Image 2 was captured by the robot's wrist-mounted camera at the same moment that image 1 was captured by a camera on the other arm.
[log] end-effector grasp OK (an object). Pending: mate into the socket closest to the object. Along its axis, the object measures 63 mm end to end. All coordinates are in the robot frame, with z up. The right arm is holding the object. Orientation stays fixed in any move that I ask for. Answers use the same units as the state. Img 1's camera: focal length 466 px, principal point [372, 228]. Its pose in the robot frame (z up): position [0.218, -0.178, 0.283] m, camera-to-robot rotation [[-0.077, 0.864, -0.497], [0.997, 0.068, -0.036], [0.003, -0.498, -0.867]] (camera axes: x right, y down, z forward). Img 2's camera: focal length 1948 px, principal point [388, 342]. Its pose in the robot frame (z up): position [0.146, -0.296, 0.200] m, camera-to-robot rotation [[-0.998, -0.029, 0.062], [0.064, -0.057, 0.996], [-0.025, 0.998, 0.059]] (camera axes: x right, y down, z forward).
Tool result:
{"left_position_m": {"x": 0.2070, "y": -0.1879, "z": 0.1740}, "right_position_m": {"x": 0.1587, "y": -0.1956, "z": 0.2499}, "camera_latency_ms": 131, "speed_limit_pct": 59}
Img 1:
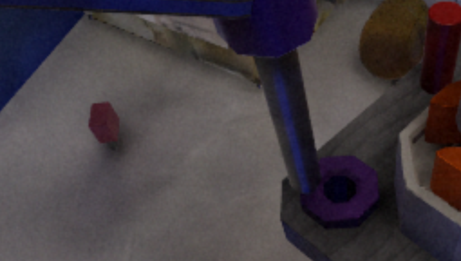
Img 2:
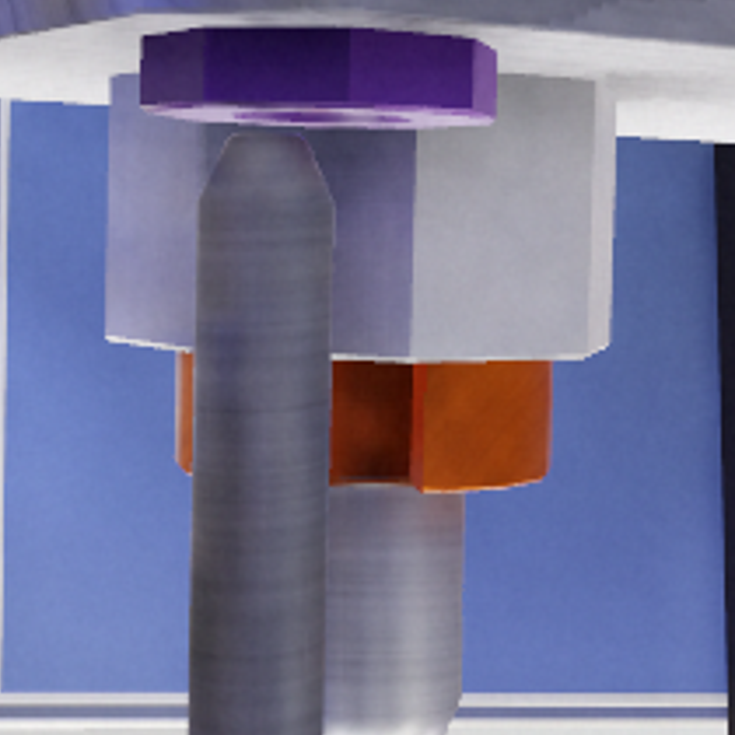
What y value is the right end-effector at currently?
-0.1956

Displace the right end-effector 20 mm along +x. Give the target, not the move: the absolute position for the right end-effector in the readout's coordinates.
{"x": 0.1787, "y": -0.1956, "z": 0.2499}
